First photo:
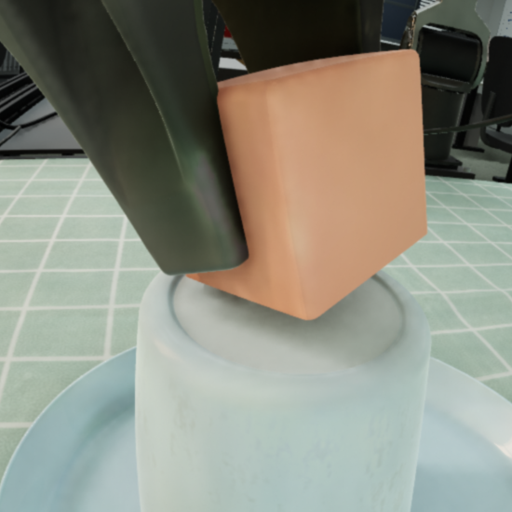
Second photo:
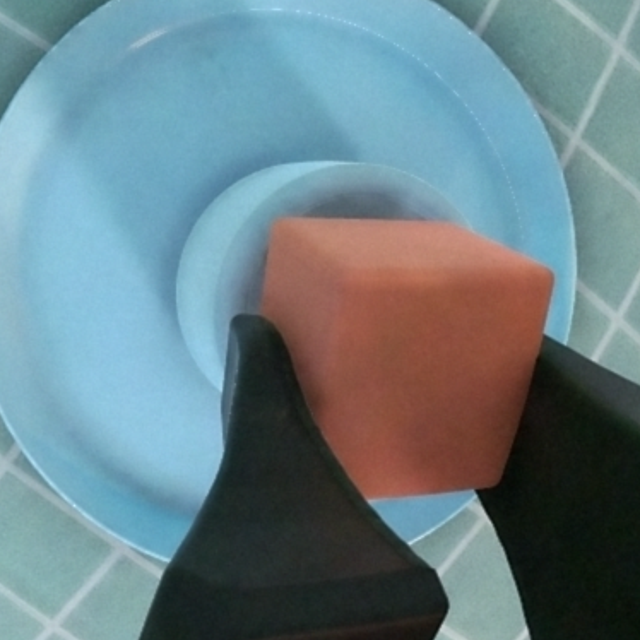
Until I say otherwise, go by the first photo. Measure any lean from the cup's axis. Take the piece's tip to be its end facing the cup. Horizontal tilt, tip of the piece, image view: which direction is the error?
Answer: Right
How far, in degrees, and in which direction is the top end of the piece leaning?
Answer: 17° to the left
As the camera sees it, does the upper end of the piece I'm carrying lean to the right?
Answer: No
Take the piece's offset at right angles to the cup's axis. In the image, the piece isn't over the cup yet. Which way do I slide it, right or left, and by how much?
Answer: Left, 2.4 mm
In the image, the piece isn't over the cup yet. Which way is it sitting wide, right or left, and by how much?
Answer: Right, 2.4 mm
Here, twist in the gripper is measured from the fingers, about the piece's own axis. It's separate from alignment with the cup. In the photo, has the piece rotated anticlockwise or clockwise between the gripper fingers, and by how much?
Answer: It has rotated 5° clockwise between the fingers.
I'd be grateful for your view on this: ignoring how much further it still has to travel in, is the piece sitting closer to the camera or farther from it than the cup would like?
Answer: farther
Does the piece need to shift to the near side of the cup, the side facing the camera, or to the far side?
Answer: near
